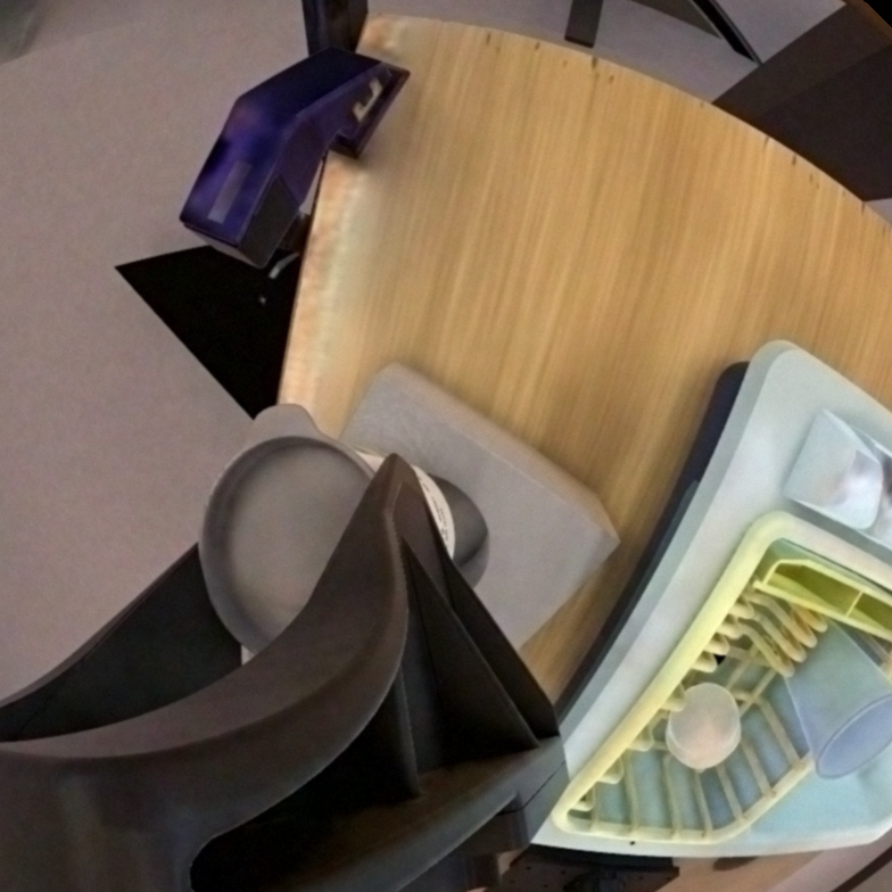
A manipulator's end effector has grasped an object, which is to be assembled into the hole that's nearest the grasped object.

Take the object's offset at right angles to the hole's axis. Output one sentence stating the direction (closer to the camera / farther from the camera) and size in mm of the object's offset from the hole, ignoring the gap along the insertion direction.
The object is 6.8 mm closer to the camera.

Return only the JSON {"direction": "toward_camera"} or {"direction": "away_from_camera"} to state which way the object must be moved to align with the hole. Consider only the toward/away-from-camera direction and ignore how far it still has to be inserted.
{"direction": "away_from_camera"}

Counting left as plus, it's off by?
13.8 mm

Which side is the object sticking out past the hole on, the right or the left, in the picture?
left

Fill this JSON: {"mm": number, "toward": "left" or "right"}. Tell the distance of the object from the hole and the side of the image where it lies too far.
{"mm": 13.8, "toward": "left"}

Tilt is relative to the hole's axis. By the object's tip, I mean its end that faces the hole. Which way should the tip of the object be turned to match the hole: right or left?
Left

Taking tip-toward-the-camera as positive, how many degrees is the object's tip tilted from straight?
-17 degrees

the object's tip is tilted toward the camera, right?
no
